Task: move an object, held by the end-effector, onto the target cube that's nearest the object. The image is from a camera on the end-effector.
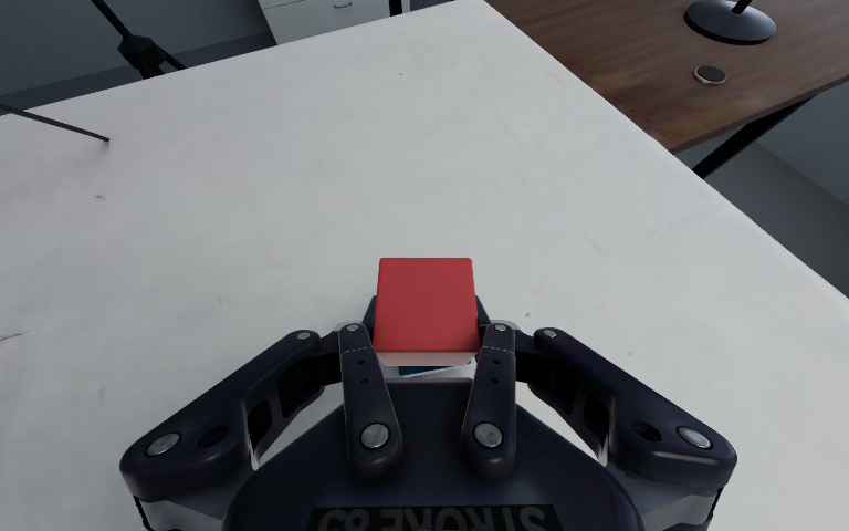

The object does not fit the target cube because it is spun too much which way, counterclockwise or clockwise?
clockwise

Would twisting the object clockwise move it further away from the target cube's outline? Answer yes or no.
Yes

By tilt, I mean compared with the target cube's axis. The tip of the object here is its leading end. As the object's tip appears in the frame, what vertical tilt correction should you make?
Tip tilted up

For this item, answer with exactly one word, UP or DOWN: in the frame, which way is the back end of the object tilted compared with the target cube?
UP

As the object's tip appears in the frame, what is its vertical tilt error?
Tip tilted down

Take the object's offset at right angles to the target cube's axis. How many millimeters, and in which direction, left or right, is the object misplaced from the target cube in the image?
3 mm, left

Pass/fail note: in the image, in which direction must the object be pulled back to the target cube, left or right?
Right
